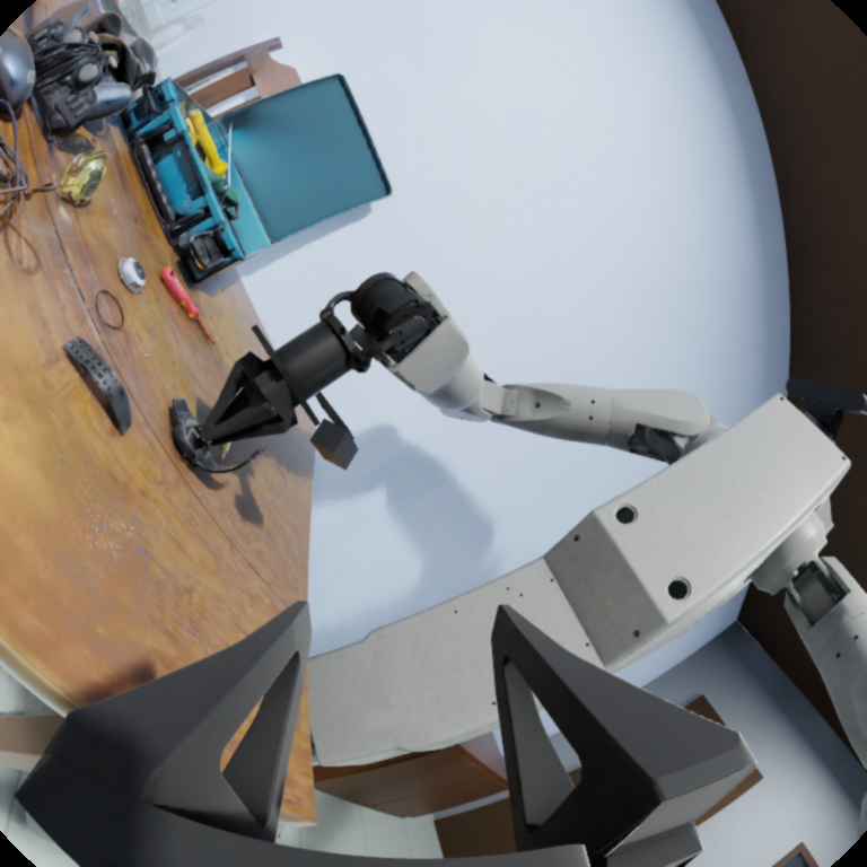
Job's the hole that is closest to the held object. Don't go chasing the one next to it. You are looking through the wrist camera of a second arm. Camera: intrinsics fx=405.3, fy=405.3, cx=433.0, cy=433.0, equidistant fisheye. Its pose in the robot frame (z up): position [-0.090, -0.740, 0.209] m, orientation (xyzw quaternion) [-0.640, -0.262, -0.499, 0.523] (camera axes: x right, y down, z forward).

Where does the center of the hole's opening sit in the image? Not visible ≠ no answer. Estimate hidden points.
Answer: (196, 436)
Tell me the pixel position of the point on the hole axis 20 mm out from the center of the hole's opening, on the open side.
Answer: (212, 427)
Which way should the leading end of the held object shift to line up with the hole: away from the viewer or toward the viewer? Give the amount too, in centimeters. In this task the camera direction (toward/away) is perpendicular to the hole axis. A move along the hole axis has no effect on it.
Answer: Can't tell exactly from this view: probably between 0.40 cm toward and 0.70 cm away. I'd look again from closer, or from another side.
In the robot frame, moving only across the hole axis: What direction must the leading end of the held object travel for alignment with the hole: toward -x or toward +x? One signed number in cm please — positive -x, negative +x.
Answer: 0.42
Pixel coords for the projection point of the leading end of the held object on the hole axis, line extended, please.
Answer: (202, 433)
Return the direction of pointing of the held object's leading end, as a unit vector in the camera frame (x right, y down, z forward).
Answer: [-0.88, 0.44, -0.17]
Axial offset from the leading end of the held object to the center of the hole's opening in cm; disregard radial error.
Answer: 0.75 cm
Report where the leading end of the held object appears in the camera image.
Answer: (204, 437)
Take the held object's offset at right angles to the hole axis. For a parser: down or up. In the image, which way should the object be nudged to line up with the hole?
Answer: up
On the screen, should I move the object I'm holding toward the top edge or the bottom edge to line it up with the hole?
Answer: top
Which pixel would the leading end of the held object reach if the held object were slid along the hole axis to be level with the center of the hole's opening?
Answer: (198, 440)
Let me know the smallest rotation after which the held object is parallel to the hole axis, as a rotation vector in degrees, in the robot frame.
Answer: [8, -1, 0]
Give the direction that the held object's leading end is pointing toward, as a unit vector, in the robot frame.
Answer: [-0.01, -0.13, -0.99]
